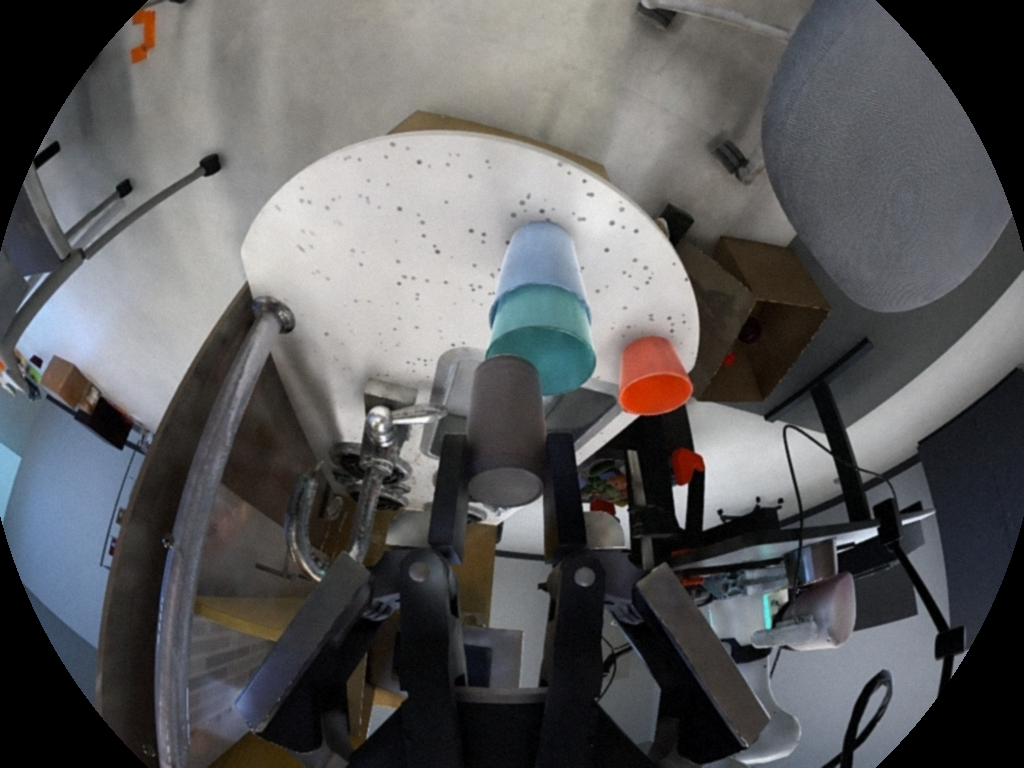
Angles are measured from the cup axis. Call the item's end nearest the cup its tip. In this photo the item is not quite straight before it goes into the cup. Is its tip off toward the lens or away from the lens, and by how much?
Away from the lens, 14°
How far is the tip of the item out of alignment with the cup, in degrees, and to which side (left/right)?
4 degrees, left
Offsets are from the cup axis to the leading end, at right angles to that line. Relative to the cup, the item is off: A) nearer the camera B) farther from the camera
A
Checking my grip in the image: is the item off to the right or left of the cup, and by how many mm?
Left, 14.0 mm
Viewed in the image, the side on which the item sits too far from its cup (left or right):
Left
